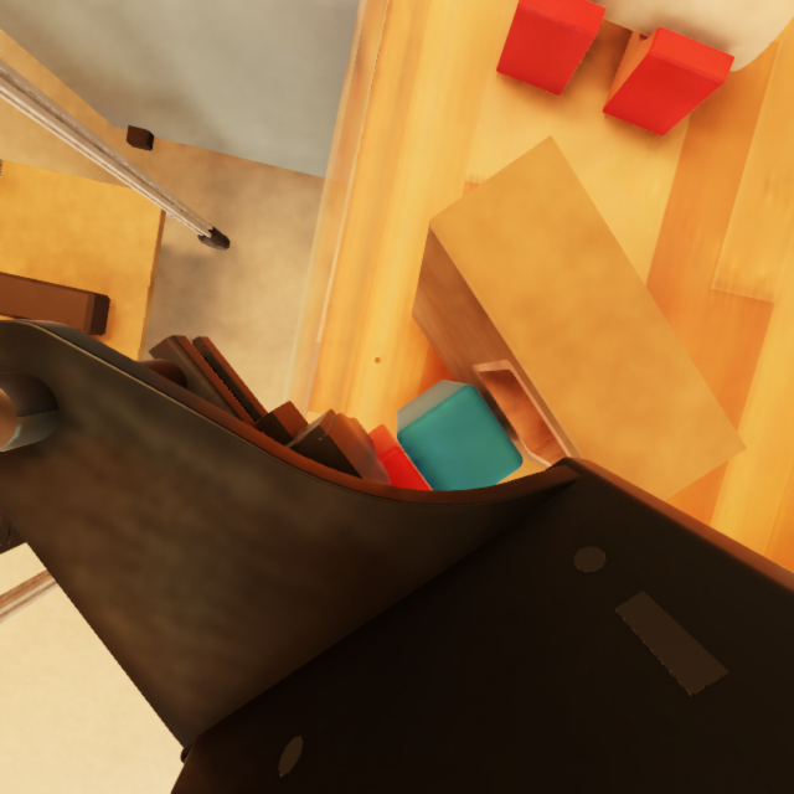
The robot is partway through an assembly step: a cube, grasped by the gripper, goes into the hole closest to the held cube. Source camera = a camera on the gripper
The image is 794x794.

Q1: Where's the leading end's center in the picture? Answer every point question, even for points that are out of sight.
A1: (420, 474)

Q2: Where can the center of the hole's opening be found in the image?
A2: (521, 418)

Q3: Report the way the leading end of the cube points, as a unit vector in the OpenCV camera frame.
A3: [0.80, -0.59, 0.06]

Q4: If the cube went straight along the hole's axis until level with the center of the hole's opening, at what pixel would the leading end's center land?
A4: (516, 410)

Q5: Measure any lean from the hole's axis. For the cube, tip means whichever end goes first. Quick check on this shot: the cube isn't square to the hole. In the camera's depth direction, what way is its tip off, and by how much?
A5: Away from the camera, 5°

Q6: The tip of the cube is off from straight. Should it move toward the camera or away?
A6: toward

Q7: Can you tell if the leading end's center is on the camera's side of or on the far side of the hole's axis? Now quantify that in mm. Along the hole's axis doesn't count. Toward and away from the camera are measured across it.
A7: Far side, 0.1 mm

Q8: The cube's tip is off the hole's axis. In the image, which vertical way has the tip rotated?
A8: Up

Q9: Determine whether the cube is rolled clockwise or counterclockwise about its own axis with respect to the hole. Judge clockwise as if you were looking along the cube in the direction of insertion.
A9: Clockwise

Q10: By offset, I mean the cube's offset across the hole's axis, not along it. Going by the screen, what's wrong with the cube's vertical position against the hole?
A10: It's high

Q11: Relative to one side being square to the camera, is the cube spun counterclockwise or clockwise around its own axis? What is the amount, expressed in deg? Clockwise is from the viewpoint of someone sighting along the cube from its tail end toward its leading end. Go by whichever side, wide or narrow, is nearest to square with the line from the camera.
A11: Clockwise, 22 degrees

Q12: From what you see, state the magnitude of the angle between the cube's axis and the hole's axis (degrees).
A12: 6 degrees
